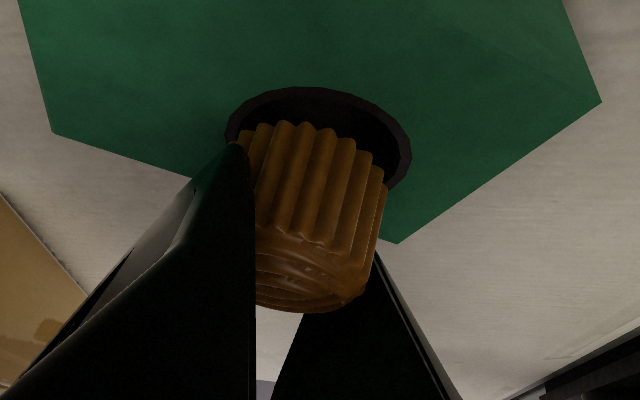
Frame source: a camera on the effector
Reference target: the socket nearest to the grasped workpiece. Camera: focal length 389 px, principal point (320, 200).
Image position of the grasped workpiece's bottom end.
(304, 180)
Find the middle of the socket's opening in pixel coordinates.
(317, 155)
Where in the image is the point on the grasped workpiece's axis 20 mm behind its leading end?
(276, 276)
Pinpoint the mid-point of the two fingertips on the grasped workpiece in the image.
(255, 257)
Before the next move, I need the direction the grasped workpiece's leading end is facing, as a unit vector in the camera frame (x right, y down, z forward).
[0.19, -0.75, 0.64]
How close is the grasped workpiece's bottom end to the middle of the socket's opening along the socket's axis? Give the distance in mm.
5.9 mm
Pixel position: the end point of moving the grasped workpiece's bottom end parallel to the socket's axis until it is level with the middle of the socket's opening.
(308, 156)
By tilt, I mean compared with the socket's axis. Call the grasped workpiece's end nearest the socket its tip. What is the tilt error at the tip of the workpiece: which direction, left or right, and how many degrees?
Right, 5°
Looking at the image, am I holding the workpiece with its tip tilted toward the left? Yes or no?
No
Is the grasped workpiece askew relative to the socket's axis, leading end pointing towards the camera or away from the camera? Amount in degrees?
away, 6 deg
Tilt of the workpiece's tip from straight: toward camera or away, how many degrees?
Away, 6°
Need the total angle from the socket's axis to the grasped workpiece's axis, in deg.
8 deg
